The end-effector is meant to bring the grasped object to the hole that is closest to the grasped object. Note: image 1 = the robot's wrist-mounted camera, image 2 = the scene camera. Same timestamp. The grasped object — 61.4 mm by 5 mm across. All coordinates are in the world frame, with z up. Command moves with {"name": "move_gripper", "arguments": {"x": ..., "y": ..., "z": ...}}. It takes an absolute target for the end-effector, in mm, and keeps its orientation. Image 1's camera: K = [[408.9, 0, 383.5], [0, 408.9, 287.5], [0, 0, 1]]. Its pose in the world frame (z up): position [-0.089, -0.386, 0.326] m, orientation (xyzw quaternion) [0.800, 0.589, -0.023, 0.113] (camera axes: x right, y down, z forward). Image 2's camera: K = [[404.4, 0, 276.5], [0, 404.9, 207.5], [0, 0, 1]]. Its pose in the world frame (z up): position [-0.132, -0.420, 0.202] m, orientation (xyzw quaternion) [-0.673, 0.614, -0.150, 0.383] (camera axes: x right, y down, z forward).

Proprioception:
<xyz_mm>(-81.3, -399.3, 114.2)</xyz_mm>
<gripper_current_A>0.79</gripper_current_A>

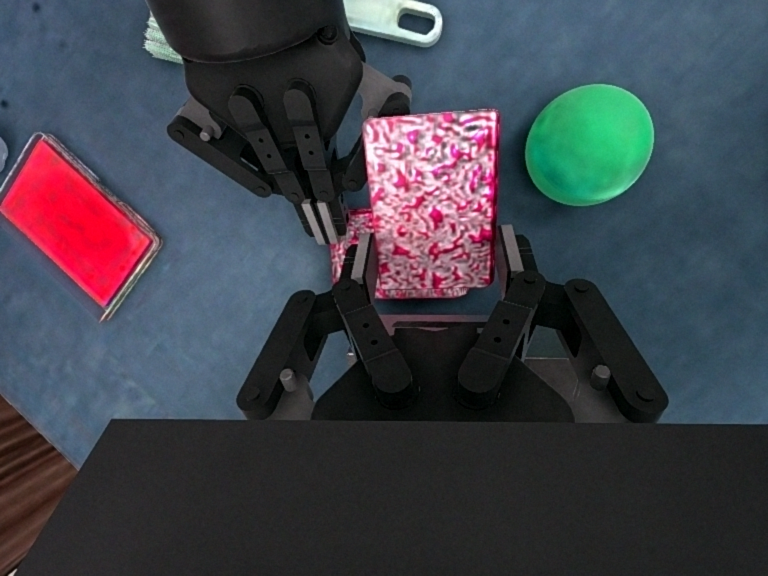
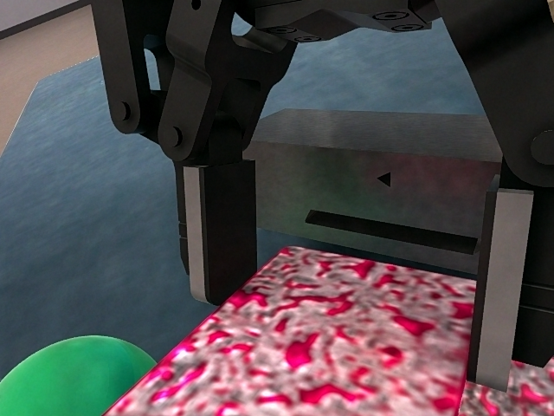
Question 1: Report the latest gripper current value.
0.79 A
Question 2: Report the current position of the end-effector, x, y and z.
(-81.3, -399.3, 114.2)
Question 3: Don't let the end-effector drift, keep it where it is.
{"name": "move_gripper", "arguments": {"x": -81.3, "y": -399.3, "z": 114.2}}
